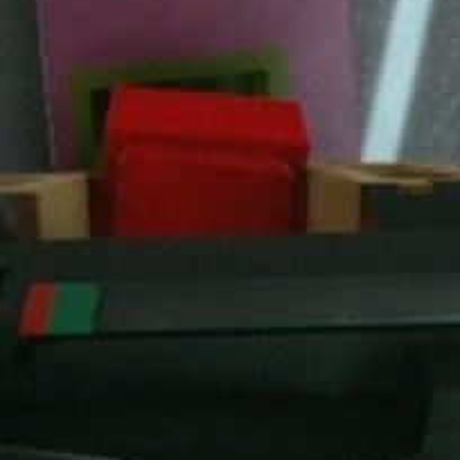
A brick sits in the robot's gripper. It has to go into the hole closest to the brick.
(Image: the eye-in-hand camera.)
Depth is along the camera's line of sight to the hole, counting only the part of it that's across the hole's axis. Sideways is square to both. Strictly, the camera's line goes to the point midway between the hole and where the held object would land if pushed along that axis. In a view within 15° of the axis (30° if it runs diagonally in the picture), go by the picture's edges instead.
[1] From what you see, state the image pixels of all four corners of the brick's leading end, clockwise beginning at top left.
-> (114, 85), (300, 101), (279, 269), (100, 256)

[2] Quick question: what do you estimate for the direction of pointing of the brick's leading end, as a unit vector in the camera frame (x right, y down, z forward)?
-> [-0.05, -0.24, 0.97]

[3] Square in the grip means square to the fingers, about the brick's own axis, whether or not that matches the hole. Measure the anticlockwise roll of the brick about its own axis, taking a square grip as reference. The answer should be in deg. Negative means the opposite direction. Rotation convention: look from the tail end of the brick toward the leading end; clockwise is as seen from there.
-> -6.0

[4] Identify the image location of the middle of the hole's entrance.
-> (186, 166)

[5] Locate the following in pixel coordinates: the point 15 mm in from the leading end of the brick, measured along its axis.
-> (198, 218)

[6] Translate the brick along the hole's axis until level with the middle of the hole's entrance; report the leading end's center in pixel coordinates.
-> (190, 164)

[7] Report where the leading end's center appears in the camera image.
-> (198, 179)

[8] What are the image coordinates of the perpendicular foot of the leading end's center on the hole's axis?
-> (194, 181)

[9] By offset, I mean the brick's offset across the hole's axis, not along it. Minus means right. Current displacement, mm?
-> -1 mm

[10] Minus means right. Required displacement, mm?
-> 1 mm

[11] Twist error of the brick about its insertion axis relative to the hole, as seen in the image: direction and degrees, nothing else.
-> clockwise 9.4°

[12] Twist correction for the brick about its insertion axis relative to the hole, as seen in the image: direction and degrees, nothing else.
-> counterclockwise 9.4°

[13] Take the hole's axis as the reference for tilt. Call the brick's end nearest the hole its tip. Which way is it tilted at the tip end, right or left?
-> right

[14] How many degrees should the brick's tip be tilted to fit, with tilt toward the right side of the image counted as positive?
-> -10.9°

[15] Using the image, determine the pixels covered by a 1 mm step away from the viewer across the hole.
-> 5.3
